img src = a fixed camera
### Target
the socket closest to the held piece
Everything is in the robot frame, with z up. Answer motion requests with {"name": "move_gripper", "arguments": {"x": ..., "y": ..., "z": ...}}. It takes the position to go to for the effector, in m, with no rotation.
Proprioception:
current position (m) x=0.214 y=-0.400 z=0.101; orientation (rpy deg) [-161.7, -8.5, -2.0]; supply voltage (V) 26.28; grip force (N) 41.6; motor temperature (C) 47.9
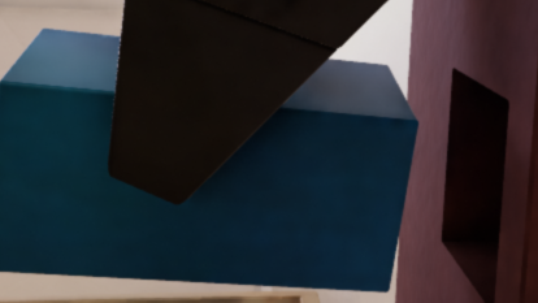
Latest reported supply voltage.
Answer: 26.28 V
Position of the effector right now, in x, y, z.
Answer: x=0.214 y=-0.400 z=0.101
